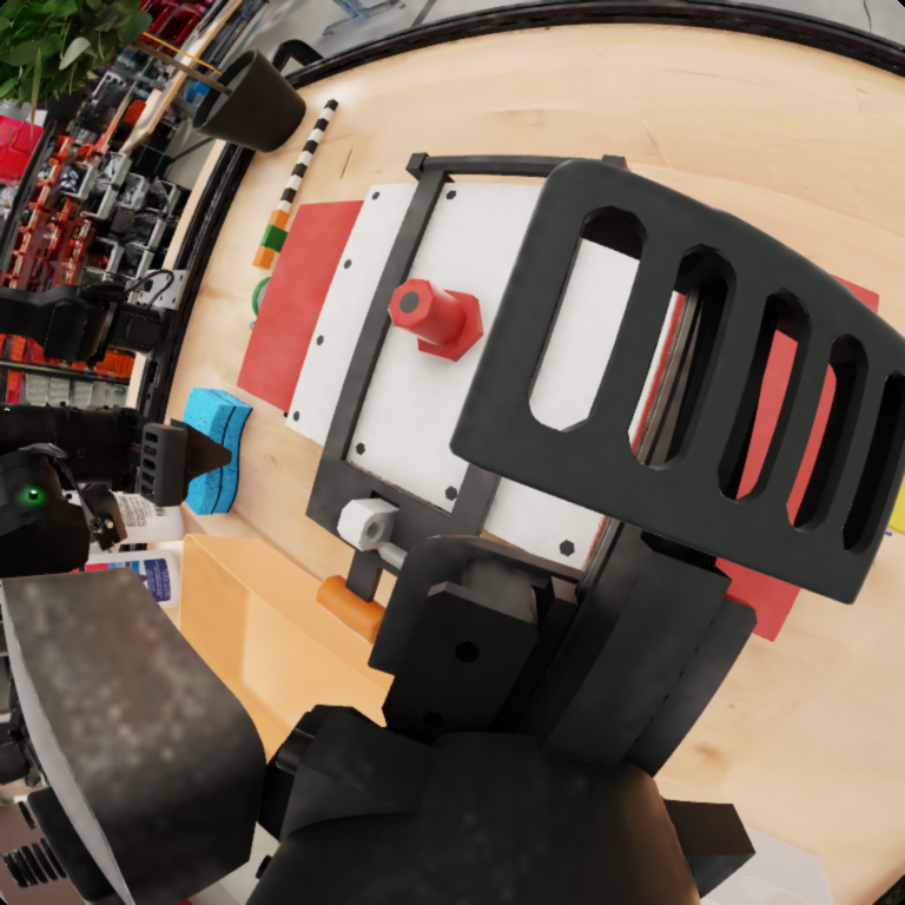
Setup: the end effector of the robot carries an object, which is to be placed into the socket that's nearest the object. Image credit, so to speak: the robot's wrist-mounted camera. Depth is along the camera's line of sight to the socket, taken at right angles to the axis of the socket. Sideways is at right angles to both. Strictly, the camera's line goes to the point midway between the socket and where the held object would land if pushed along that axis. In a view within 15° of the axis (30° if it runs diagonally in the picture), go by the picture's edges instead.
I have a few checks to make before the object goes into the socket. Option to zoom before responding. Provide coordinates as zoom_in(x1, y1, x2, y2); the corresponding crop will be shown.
zoom_in(330, 470, 450, 590)
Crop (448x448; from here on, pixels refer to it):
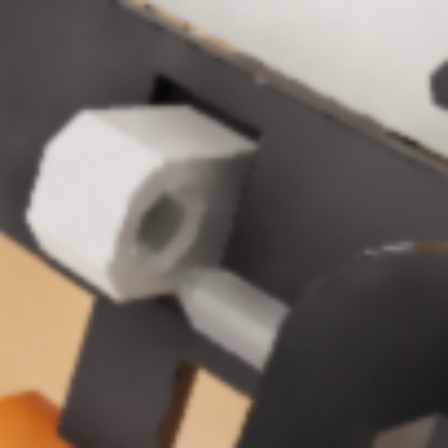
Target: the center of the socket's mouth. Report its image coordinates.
(168, 228)
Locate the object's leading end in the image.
(181, 280)
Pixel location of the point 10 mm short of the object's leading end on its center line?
(255, 326)
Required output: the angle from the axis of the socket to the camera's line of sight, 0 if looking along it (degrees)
57
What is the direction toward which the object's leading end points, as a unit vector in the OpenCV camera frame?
[-0.80, -0.34, 0.49]
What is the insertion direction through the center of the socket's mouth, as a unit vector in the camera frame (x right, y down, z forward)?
[-0.81, -0.35, 0.48]
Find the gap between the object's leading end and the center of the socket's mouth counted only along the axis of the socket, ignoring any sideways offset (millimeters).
3.5
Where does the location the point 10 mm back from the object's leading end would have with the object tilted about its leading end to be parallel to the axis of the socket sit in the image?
(256, 326)
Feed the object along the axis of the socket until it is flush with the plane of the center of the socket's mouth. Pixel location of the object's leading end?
(156, 264)
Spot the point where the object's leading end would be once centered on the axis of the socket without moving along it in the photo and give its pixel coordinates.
(193, 243)
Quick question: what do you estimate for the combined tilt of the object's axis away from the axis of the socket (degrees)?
1
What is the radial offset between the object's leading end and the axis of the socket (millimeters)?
4.1
